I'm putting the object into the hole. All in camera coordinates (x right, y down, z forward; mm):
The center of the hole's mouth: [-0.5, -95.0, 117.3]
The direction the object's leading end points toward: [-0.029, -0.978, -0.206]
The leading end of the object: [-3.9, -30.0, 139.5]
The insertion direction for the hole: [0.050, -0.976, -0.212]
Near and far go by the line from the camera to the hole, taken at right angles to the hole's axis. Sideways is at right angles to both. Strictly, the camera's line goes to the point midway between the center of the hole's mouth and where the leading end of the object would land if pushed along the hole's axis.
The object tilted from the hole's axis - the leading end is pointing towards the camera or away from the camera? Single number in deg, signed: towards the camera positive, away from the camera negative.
-0.5
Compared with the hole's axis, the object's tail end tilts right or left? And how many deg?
Right, 4.5°
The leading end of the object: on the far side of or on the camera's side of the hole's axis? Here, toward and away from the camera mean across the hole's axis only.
Far side
